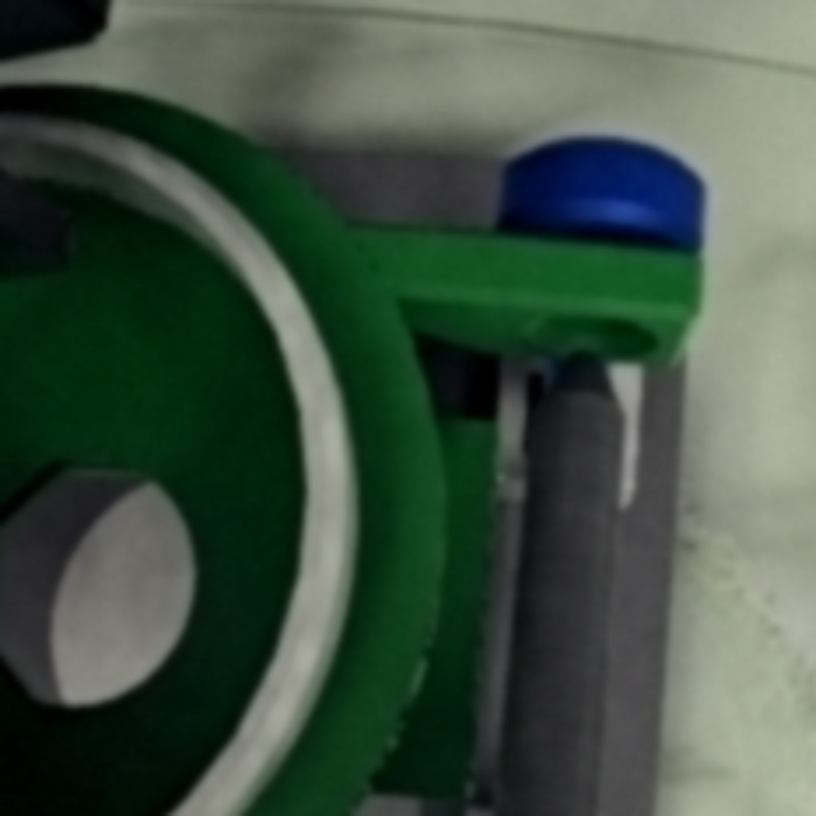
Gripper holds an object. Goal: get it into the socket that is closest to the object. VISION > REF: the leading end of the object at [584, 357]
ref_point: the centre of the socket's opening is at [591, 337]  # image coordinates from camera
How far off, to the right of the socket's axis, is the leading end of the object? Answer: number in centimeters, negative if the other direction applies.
-0.07

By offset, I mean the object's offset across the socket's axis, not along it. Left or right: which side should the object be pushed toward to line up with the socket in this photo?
right

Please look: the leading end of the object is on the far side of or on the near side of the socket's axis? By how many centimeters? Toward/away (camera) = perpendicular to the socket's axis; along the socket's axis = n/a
0.19 cm to the near side

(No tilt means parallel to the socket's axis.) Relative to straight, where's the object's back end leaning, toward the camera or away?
It's leaning toward the camera.

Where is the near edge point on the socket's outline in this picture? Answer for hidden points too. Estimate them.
[593, 317]

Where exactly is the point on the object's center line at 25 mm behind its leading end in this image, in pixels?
[570, 526]

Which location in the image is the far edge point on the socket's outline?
[590, 355]

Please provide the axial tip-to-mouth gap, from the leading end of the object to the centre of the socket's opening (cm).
0.35

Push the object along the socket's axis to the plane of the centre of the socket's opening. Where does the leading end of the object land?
[586, 332]
